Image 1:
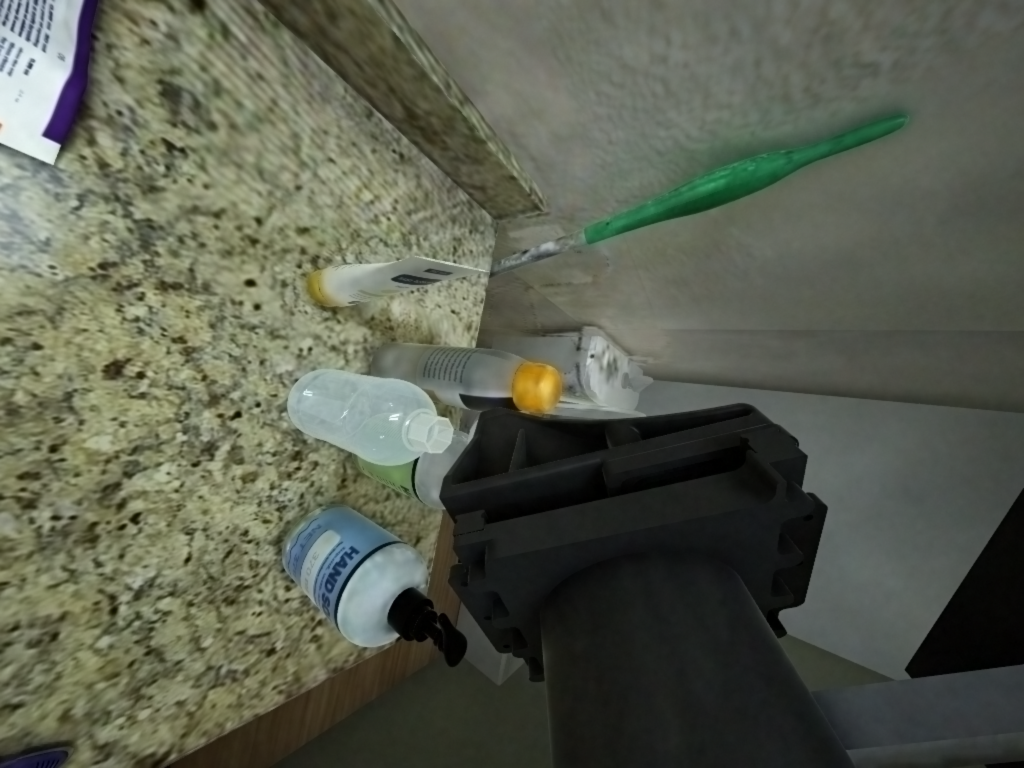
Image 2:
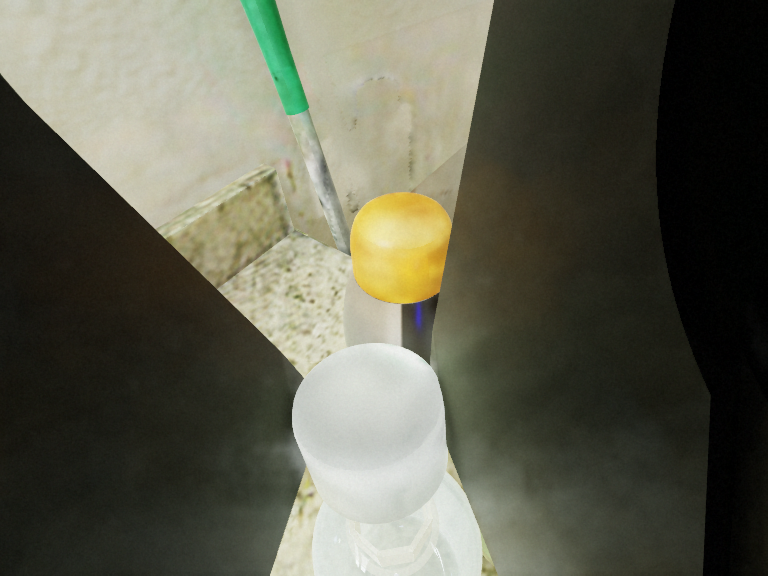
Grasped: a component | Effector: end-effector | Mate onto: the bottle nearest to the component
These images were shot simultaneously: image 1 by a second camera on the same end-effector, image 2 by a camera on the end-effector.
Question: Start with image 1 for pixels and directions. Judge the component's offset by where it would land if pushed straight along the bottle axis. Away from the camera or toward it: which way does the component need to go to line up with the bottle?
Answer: toward

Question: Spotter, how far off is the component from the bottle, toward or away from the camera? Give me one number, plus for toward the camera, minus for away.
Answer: -1.8 mm

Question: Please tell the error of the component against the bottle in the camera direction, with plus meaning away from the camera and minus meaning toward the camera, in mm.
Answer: +1.8 mm

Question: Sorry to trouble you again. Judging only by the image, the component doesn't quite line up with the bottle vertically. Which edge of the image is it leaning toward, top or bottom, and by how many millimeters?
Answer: Top, 2.2 mm

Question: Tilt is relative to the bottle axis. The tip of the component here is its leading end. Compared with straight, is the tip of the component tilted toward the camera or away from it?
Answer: The tip is tilted 5° toward the camera.

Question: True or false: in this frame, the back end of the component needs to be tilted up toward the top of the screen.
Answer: False

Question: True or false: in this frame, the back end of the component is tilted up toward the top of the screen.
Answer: True

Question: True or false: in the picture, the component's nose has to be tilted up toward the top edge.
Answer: True
